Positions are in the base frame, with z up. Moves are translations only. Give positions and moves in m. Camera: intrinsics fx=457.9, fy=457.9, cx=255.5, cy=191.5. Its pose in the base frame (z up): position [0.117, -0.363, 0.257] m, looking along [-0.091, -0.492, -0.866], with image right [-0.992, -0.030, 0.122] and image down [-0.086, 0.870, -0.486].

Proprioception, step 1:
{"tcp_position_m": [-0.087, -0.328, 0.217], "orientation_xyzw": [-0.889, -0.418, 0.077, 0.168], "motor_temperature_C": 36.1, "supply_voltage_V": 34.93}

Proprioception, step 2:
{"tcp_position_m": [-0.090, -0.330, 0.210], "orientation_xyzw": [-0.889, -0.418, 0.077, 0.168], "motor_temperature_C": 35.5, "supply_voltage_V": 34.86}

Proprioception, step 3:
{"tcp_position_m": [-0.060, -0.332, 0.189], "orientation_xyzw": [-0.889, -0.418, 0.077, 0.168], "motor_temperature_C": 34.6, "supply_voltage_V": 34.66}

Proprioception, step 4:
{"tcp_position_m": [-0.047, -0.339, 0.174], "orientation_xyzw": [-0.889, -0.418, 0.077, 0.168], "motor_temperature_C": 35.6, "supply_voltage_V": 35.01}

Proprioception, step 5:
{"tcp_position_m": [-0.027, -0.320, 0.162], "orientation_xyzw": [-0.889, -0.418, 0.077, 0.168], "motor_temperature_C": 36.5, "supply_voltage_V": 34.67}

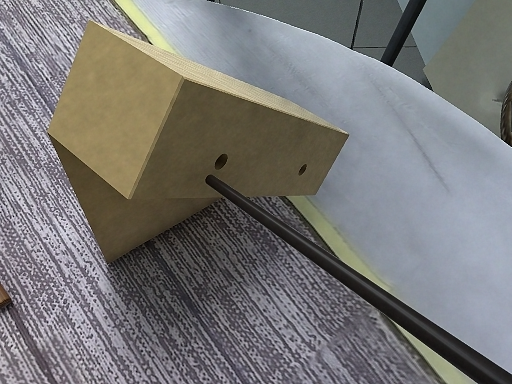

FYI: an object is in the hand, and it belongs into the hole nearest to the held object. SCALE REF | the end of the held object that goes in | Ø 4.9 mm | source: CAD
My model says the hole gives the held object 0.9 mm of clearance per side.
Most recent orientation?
[-0.889, -0.418, 0.077, 0.168]
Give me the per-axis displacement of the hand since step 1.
[0.060, 0.008, -0.055]
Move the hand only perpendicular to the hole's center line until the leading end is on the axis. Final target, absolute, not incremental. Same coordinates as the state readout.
[-0.034, -0.327, 0.158]
